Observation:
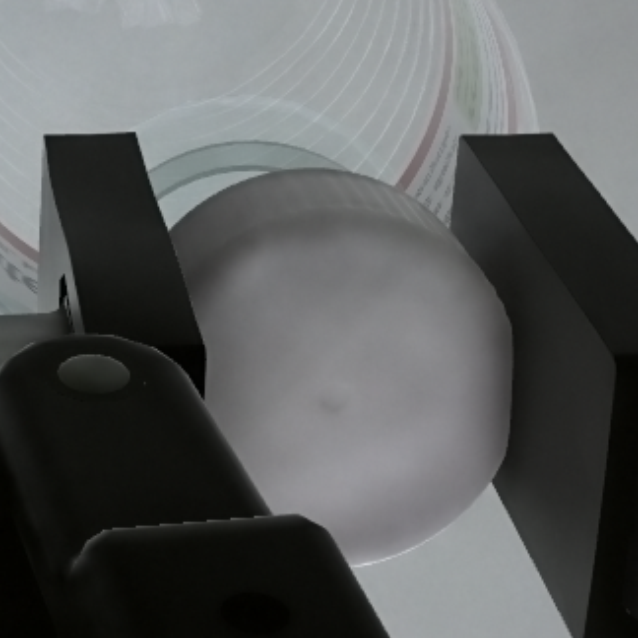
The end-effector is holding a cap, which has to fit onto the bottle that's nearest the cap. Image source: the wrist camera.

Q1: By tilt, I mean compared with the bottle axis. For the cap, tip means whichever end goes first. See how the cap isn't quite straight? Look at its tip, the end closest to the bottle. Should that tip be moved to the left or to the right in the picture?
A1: Right

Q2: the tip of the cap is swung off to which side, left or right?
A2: left

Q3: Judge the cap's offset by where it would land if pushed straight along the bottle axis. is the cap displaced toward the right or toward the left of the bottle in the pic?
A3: toward the right

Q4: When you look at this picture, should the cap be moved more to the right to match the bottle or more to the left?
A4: left

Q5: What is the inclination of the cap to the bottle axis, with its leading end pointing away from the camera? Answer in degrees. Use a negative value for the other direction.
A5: 2

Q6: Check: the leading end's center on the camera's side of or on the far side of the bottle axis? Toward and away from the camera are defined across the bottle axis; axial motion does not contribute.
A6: camera's side
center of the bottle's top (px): [247, 309]
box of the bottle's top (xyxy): [75, 146, 419, 465]
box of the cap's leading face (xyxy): [122, 168, 486, 515]
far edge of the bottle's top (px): [291, 462]
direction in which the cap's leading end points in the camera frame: [-0.01, -0.20, 0.98]
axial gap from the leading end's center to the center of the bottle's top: 14.5 mm
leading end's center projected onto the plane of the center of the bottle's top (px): [282, 275]
